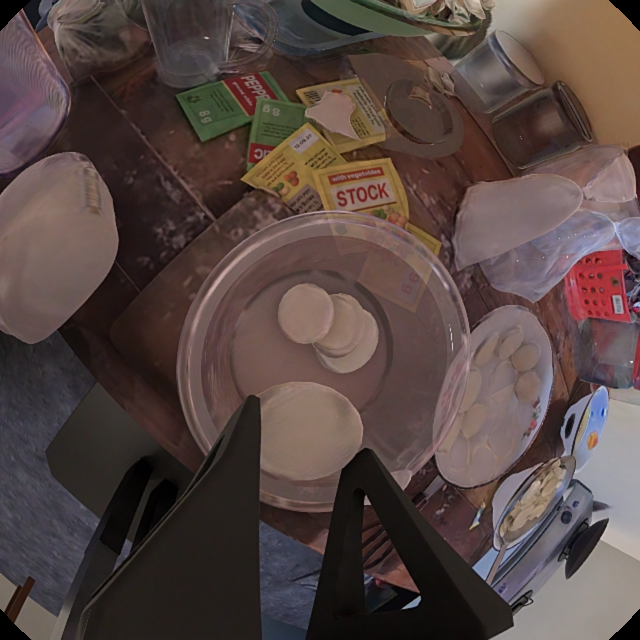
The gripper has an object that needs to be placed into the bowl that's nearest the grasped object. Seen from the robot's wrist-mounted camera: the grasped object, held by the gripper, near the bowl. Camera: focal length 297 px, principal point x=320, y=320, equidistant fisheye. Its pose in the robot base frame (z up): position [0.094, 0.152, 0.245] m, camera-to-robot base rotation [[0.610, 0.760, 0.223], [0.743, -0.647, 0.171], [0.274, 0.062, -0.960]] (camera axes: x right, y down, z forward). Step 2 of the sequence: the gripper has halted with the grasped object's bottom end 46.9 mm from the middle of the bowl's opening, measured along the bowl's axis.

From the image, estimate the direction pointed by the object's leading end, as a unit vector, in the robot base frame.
[-0.01, 0.04, -1.00]
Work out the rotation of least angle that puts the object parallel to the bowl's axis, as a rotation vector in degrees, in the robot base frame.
[-2, 0, 0]
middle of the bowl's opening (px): x=350, y=378
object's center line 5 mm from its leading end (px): x=304, y=437
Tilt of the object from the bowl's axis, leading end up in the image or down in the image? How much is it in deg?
2° up
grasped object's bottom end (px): x=301, y=431
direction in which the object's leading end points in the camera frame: [-0.25, -0.09, 0.96]
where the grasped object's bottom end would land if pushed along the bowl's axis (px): x=281, y=393
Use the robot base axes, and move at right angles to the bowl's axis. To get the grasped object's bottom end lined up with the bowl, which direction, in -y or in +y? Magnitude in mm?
32.1 mm +y
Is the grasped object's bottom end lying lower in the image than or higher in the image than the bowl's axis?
lower
